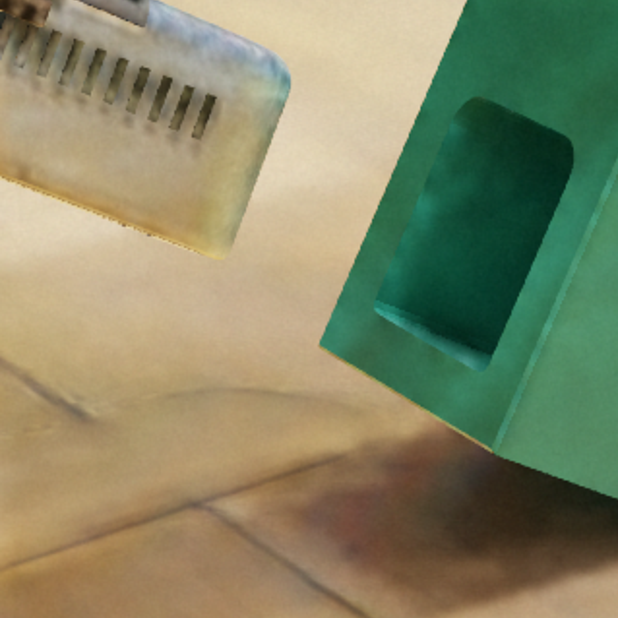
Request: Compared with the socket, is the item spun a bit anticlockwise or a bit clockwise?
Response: anticlockwise

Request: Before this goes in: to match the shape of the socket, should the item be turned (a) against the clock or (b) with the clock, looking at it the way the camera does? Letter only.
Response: b

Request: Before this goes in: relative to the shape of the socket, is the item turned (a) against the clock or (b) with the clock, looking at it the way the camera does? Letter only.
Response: a

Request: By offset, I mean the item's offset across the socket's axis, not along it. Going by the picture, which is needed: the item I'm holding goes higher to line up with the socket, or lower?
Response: higher

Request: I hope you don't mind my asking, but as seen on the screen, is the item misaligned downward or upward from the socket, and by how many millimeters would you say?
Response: Downward, 2.5 mm

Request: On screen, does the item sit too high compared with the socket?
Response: No

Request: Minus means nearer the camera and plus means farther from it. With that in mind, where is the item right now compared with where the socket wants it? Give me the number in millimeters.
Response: -0.8 mm

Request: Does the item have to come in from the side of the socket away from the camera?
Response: No

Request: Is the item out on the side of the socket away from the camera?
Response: No
